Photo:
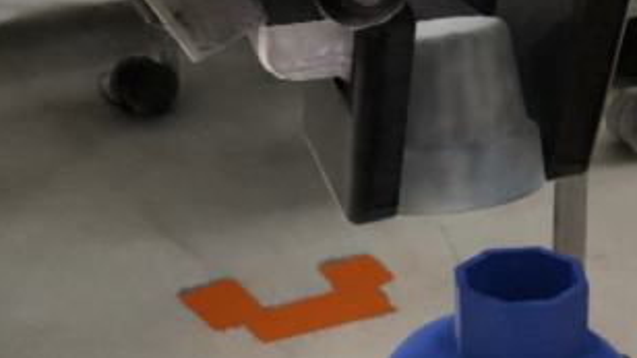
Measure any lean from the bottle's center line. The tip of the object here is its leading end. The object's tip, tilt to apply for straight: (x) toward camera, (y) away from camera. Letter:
y

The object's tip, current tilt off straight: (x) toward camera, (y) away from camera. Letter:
x

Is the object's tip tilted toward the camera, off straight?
Yes.

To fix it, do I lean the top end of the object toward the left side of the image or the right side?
Right side

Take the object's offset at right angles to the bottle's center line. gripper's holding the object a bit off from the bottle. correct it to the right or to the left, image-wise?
to the right

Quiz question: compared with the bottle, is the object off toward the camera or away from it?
Toward it

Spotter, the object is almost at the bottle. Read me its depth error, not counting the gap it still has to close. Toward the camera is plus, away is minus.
+2.8 mm
